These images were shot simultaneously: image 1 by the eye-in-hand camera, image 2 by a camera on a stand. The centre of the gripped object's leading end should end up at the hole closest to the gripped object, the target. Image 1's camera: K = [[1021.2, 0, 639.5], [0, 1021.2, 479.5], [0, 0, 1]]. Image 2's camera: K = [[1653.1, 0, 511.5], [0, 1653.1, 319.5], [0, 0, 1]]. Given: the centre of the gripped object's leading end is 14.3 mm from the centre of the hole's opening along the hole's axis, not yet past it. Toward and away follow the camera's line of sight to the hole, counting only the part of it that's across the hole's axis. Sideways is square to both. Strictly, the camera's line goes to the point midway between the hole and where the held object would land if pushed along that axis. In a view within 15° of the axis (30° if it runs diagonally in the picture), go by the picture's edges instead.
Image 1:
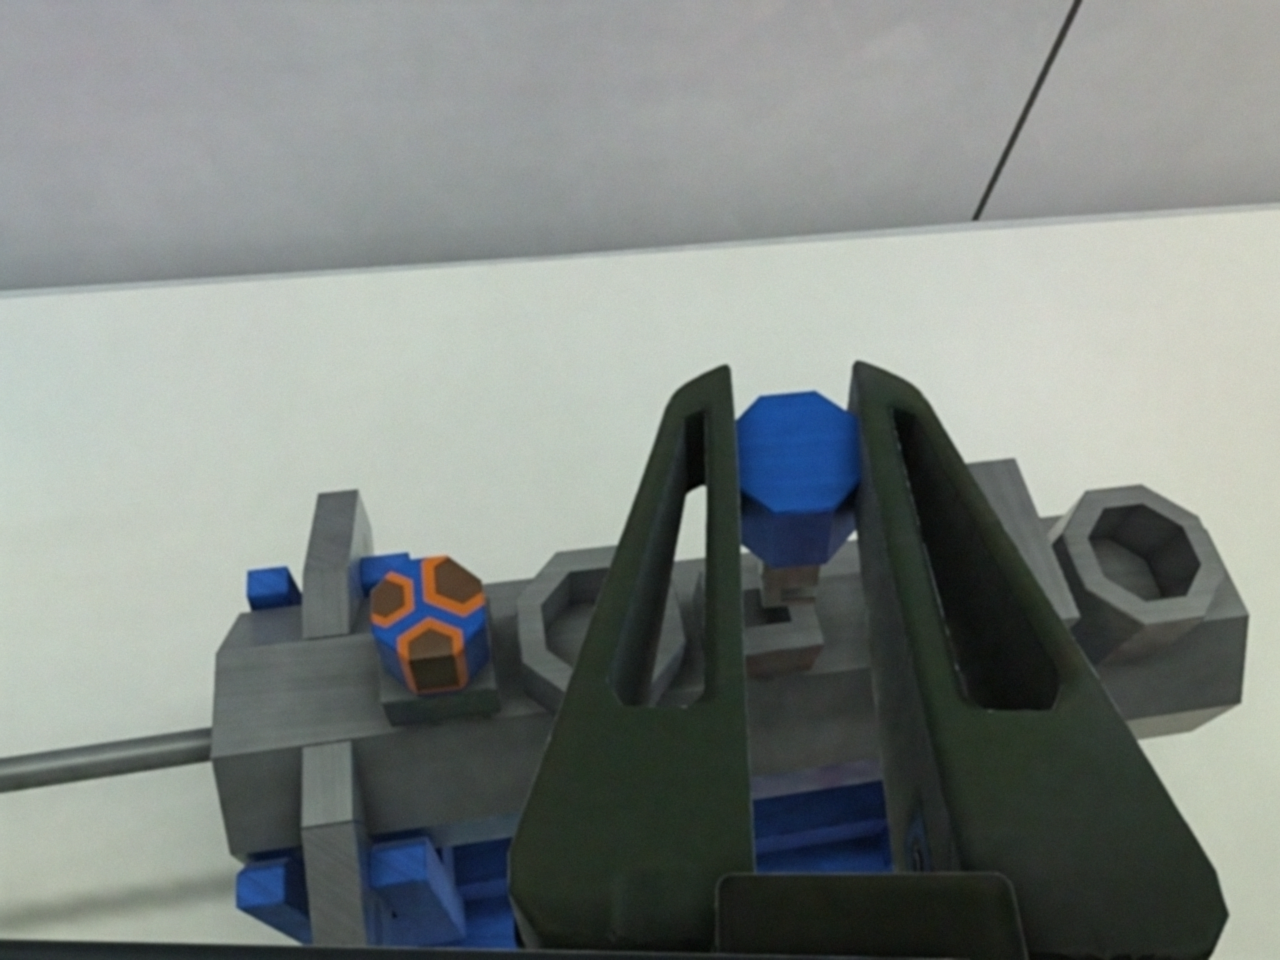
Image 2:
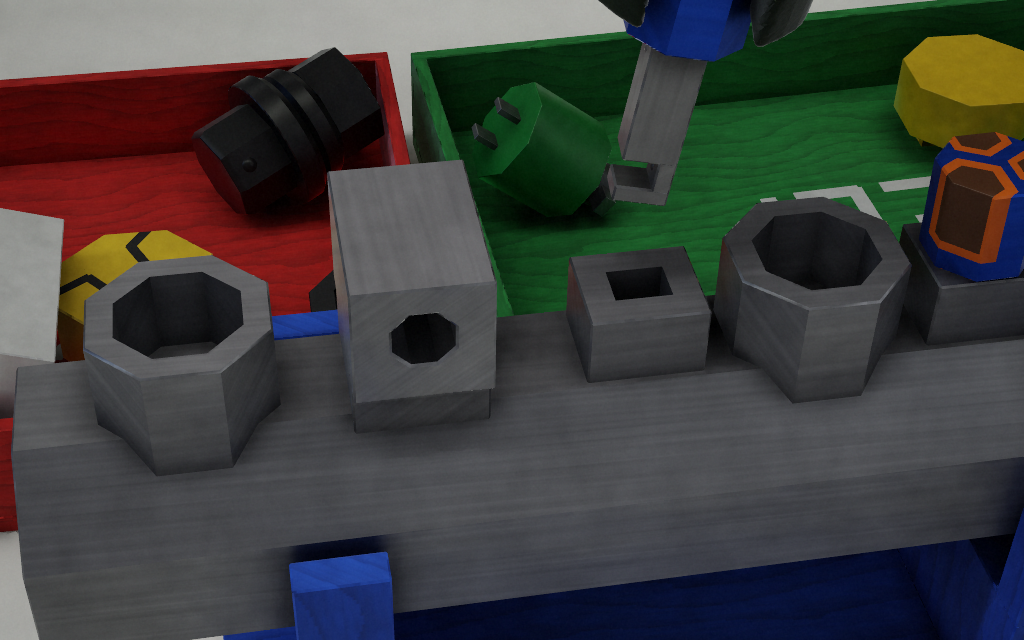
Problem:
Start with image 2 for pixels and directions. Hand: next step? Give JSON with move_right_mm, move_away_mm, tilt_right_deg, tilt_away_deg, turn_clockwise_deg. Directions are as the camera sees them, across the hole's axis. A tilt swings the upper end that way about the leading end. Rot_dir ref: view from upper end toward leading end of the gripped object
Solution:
{"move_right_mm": 1.6, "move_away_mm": -3.0, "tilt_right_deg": -9, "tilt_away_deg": -4, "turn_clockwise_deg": -7}
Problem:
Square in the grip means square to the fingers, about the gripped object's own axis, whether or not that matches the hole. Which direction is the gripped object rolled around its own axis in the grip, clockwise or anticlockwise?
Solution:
Anticlockwise
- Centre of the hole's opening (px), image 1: (761, 606)
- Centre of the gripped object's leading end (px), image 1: (786, 587)
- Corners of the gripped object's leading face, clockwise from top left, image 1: (758, 571), (811, 567), (816, 604), (762, 608)
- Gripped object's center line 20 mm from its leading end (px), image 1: (790, 531)
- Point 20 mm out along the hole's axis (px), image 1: (784, 551)
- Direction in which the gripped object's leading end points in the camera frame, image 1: [0.10, 0.47, 0.88]
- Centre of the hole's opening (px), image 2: (639, 283)
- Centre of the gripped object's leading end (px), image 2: (635, 192)
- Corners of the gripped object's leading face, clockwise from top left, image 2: (606, 177), (659, 184), (665, 207), (611, 201)
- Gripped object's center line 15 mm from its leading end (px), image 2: (660, 103)
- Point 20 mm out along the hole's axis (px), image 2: (648, 172)
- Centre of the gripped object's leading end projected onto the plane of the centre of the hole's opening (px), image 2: (629, 269)
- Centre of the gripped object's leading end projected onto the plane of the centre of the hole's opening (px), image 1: (770, 624)
